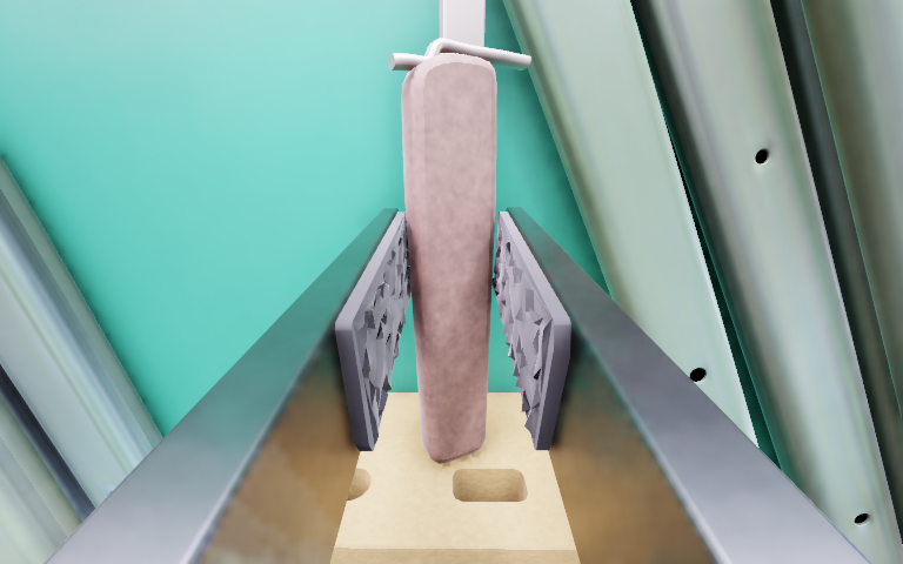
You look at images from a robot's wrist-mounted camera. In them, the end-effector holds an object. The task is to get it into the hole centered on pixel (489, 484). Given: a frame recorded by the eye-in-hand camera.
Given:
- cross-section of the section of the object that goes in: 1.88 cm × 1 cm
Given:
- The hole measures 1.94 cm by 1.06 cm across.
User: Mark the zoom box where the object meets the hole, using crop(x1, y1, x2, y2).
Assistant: crop(290, 194, 660, 564)
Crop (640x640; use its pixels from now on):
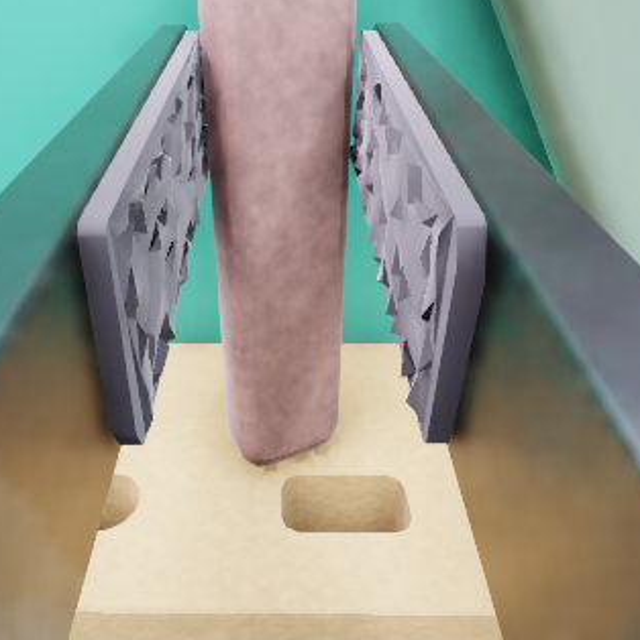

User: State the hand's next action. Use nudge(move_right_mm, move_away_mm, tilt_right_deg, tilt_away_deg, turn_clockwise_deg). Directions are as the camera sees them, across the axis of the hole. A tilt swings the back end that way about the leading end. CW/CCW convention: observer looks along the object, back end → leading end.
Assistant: nudge(10.0, -11.5, 0, 0, 26)

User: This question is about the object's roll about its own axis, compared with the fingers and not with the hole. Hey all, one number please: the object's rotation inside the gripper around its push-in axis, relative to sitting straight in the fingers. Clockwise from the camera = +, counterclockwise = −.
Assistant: -25°

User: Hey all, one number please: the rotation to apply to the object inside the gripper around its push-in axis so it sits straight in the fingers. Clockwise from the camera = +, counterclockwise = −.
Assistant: 25°
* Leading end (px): (283, 443)
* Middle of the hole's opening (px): (344, 502)
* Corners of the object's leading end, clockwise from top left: (232, 440), (310, 414), (335, 447), (252, 477)
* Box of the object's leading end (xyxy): [232, 414, 335, 477]
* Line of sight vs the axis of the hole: 45°
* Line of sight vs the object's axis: 49°
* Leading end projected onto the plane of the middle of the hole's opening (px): (283, 445)
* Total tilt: 0°
